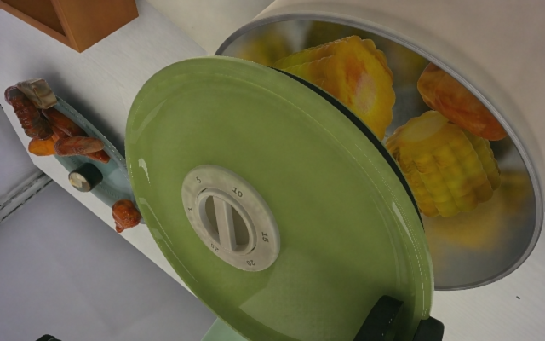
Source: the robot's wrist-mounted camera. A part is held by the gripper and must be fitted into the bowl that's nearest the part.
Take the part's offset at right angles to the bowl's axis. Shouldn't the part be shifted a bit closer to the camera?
Yes
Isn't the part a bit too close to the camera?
No
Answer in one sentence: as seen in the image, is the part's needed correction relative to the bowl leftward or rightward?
Its needed correction is rightward.
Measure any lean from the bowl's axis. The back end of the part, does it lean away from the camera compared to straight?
No
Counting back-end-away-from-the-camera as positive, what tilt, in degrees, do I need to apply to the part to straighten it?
13 degrees
